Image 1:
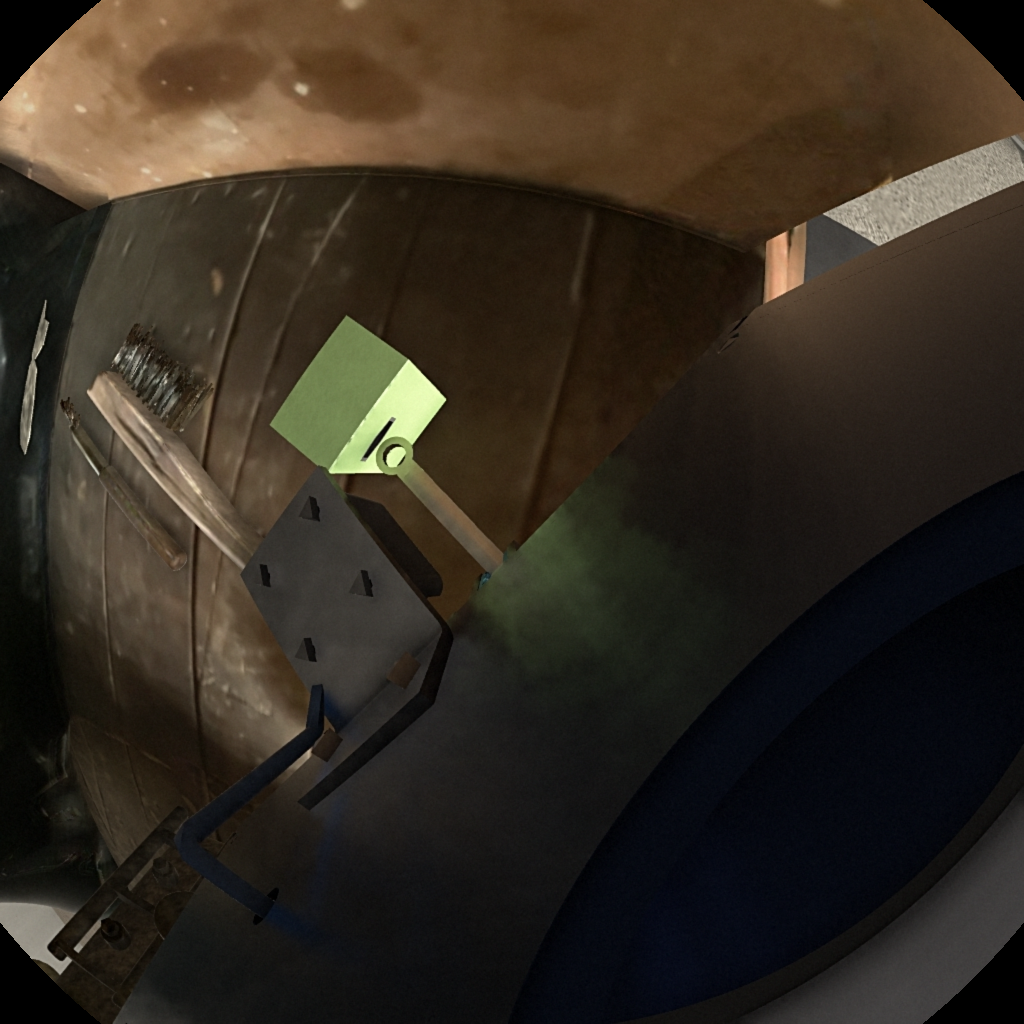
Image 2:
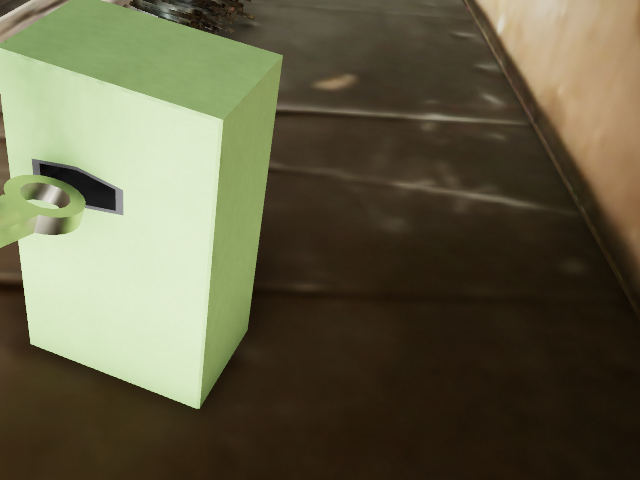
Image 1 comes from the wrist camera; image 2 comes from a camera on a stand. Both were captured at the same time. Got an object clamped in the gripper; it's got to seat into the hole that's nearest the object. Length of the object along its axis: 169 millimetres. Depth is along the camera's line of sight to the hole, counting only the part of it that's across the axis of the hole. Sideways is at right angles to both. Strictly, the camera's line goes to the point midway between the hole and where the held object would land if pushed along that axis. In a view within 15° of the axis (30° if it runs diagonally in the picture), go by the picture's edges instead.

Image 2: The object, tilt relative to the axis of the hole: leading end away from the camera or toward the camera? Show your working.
Leading end at (69, 194)
10 mm back along its center line: (38, 206)
If it were straight, that would be at (42, 218)
The difference has a component of 4.4 px toward the camera
At about 3.02 px/mm, that's 4.4 / 3.02 = 1.5 mm
Its rear end leans asin(1.5 / 10) = 9° that way, so its leading end points away from the camera
Answer: away
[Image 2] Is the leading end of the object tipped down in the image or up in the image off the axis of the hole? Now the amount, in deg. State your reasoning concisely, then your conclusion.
Leading end at (69, 194)
10 mm back along its center line: (38, 206)
If it were straight, that would be at (42, 218)
The difference has a component of 12.1 px up in the image
At about 4.89 px/mm, that's 12.1 / 4.89 = 2.5 mm
Its rear end leans asin(2.5 / 10) = 14° that way, so its leading end points down in the image
Answer: 14 degrees down
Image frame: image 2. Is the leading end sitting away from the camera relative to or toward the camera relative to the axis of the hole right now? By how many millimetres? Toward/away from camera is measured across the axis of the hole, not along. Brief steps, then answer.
Image 2: leading end at (69, 194), hole at (77, 187)
Image 1: leading end at (384, 444), hole at (378, 439)
Let g be the gap along the axis, d the offset away from image 2's camera, and s the offset downward in image 2
s ≈ -0.2 mm
In image 2 it looks 2.4 mm out along the axis: 0.75 g + 0.66 d = 2.4
In image 1 it looks 3.3 mm out along the axis: 0.96 g + 0.25 d + 0.14 s = 3.3
Solving: g = 3.6 mm, d = -0.4 mm
Answer: 0.4 mm toward
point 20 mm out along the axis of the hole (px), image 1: (413, 467)
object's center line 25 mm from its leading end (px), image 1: (420, 483)
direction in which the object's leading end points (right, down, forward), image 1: [-0.69, -0.69, 0.21]
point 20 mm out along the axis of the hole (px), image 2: (23, 237)
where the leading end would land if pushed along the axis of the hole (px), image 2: (77, 185)
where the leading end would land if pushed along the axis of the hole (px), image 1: (378, 439)
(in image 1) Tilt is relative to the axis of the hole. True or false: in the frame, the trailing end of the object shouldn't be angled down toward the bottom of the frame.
True
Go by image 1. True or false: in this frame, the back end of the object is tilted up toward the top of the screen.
False
